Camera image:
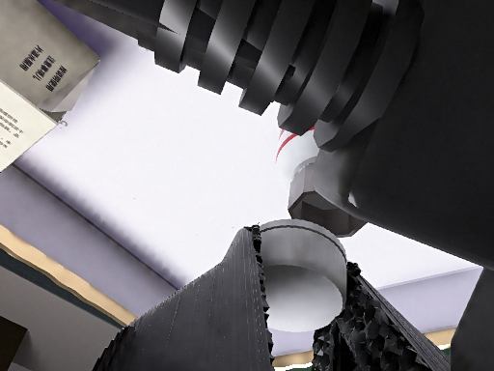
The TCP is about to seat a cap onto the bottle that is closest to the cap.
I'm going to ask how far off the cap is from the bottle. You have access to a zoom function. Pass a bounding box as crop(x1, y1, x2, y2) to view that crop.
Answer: crop(130, 111, 390, 371)
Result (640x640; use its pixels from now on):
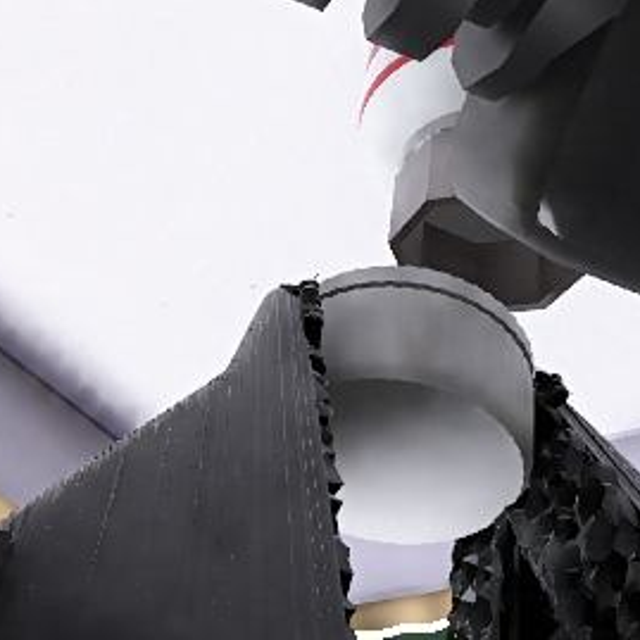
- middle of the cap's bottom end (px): [401, 358]
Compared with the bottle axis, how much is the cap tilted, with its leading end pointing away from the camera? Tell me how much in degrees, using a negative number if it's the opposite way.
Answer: 8
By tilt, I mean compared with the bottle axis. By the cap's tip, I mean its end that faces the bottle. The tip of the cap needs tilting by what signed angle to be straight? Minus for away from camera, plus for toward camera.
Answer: +8°
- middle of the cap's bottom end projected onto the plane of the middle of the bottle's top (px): [411, 257]
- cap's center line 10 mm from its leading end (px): [395, 427]
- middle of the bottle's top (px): [488, 256]
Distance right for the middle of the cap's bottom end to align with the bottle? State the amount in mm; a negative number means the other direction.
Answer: 9.4
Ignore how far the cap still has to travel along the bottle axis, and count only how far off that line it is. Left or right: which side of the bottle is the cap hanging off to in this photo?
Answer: left
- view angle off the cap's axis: 47 degrees
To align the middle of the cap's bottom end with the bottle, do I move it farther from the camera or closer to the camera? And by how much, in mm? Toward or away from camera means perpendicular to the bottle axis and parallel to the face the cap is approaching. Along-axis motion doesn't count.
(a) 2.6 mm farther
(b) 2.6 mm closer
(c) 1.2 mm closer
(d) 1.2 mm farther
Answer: c
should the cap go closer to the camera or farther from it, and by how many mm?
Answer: closer to the camera, 1.2 mm
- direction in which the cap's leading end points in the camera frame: [0.15, -0.62, 0.77]
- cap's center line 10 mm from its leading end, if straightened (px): [394, 434]
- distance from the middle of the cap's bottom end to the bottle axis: 9.4 mm
